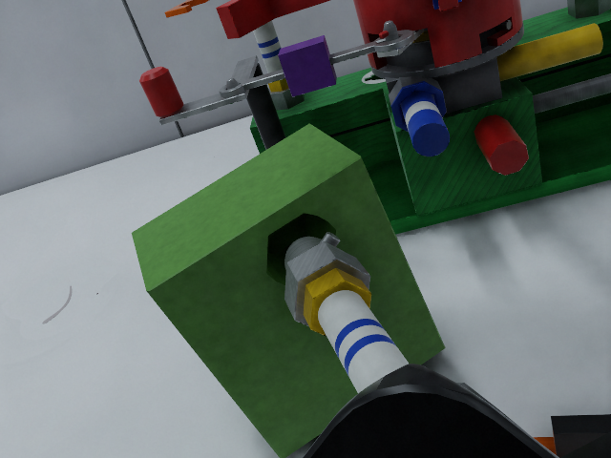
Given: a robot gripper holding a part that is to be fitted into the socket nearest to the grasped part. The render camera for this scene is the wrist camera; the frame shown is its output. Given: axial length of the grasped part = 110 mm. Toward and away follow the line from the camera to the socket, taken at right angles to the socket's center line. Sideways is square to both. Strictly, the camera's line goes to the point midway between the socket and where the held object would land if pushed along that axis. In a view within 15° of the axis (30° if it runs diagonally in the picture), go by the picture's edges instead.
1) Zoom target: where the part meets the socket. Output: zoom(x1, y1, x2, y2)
zoom(200, 160, 460, 420)
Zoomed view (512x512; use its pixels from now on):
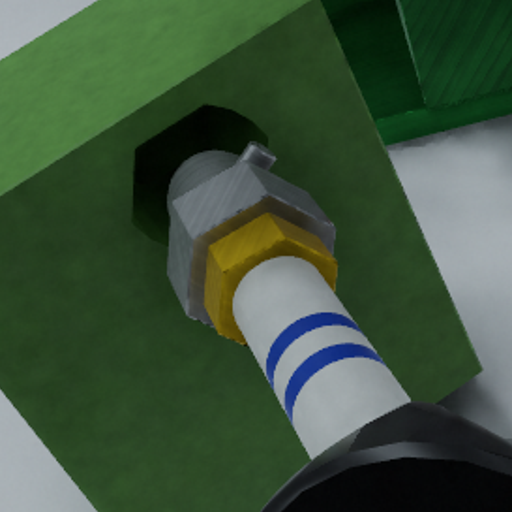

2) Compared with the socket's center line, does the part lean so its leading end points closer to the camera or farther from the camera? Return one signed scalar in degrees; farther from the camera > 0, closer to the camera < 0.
4

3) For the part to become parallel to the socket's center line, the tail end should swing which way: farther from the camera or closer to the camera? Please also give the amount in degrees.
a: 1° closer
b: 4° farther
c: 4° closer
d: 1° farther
b

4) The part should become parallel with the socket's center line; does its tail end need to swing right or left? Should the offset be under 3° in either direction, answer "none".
Right

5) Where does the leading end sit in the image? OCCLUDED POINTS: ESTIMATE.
(209, 188)

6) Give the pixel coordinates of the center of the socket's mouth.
(200, 180)

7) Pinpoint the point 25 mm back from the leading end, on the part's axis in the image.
(255, 262)

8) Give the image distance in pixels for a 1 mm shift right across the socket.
5.9

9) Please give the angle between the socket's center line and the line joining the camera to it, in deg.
33

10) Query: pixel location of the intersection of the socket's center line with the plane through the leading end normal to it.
(207, 188)

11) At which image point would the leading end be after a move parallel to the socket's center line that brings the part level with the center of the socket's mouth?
(202, 180)
